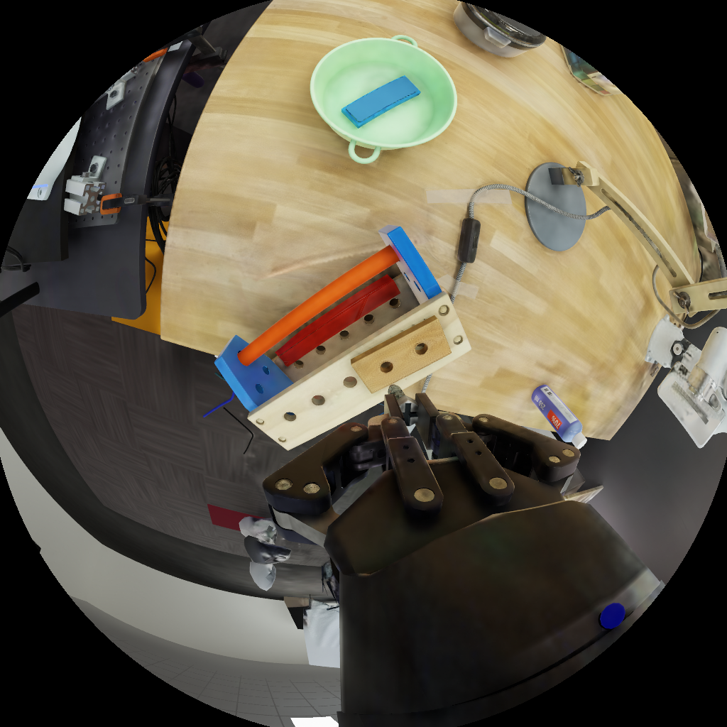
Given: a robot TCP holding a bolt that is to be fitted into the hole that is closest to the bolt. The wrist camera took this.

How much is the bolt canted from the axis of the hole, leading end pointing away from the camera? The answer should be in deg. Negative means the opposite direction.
+18

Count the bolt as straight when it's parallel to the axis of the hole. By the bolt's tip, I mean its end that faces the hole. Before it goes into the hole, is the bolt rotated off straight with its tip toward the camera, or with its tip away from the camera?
It's rotated with its tip away from the camera.

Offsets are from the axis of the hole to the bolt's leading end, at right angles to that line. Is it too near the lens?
Yes

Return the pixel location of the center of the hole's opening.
(386, 367)

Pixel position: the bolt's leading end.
(392, 388)

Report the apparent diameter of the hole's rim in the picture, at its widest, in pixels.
13

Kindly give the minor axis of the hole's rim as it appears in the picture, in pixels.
11

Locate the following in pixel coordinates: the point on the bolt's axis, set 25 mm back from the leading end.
(399, 399)

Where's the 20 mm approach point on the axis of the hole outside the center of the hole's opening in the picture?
(390, 379)

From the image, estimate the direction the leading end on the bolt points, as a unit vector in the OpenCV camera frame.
[-0.08, -0.24, 0.97]

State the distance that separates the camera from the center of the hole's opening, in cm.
24.2 cm

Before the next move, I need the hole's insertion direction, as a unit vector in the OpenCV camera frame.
[-0.10, -0.53, 0.84]

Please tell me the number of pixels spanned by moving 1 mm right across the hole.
1.1

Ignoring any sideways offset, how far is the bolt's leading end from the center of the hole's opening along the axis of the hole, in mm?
35.2 mm

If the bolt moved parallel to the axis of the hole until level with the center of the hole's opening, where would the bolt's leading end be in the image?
(385, 365)

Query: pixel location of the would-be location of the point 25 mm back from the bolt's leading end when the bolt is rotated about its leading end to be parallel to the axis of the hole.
(399, 408)
